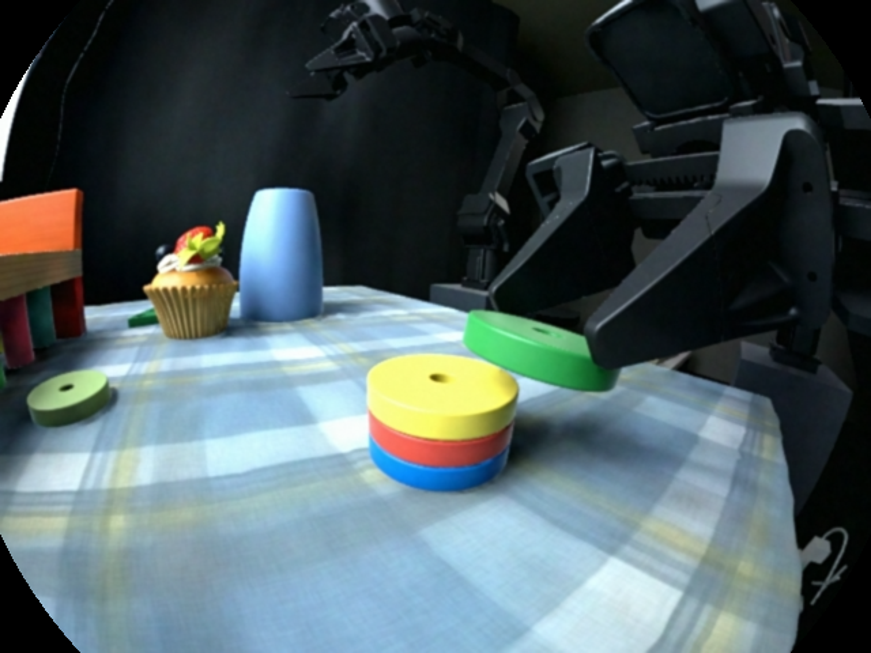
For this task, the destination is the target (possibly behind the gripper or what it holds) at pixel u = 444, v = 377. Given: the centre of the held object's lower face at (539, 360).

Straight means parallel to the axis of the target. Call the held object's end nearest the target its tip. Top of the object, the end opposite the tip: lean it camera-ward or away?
Camera-ward

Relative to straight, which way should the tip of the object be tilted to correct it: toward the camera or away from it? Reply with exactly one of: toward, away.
away

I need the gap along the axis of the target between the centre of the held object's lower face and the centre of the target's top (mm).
8.8 mm

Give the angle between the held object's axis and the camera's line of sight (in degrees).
78.6 degrees

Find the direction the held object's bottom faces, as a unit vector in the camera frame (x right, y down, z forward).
[-0.23, 0.95, 0.18]

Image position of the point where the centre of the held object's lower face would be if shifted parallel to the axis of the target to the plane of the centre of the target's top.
(534, 390)

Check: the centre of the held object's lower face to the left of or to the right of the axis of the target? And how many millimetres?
right, 25.6 mm

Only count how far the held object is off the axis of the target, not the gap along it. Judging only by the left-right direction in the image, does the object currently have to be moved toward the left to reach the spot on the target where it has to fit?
Yes

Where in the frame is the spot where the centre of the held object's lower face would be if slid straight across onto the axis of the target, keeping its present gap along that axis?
(446, 347)

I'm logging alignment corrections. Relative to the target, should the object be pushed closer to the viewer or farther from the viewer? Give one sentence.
It should be pushed farther from the viewer.

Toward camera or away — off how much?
2.1 mm toward the camera.

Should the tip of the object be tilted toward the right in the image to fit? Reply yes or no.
yes

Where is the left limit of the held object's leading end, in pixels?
(462, 339)
